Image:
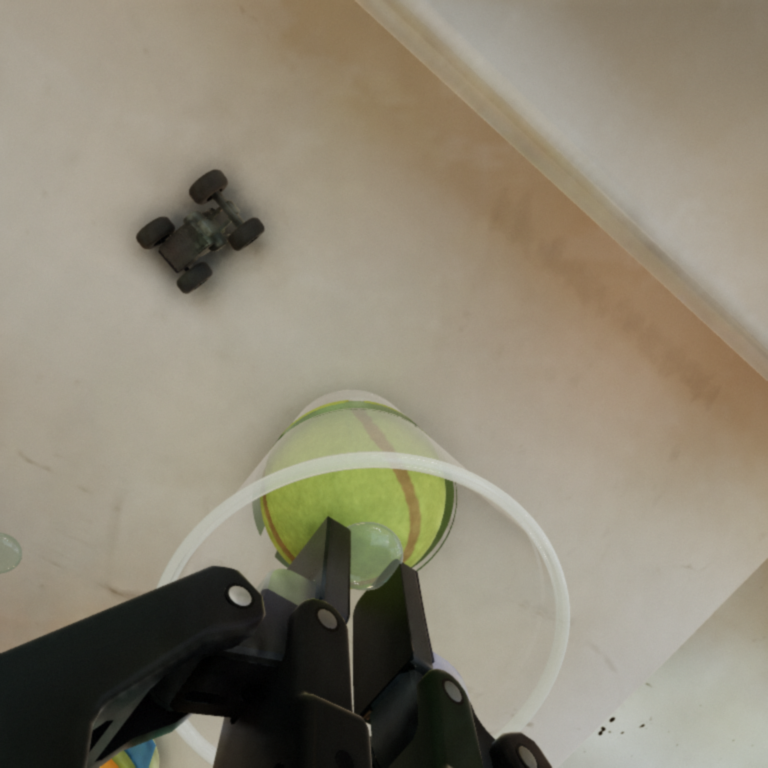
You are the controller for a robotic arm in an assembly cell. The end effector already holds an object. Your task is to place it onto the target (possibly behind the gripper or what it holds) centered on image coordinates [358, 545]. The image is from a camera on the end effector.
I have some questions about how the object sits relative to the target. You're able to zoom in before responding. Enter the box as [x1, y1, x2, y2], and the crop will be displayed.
[300, 480, 410, 590]
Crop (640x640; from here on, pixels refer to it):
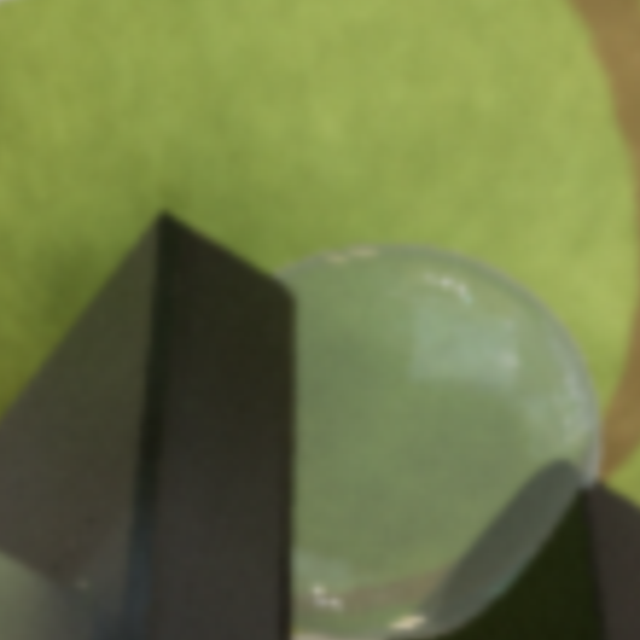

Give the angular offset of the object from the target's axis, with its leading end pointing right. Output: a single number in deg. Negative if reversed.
2

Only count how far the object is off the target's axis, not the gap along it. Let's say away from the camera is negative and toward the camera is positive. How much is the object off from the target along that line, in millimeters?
+2.1 mm
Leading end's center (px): [382, 408]
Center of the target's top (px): [341, 378]
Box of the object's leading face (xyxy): [179, 228, 584, 584]
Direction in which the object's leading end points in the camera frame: [-0.06, -0.27, 0.96]
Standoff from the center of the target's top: 5.9 mm
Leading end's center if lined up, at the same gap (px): [347, 449]
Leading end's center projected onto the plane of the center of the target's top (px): [375, 339]
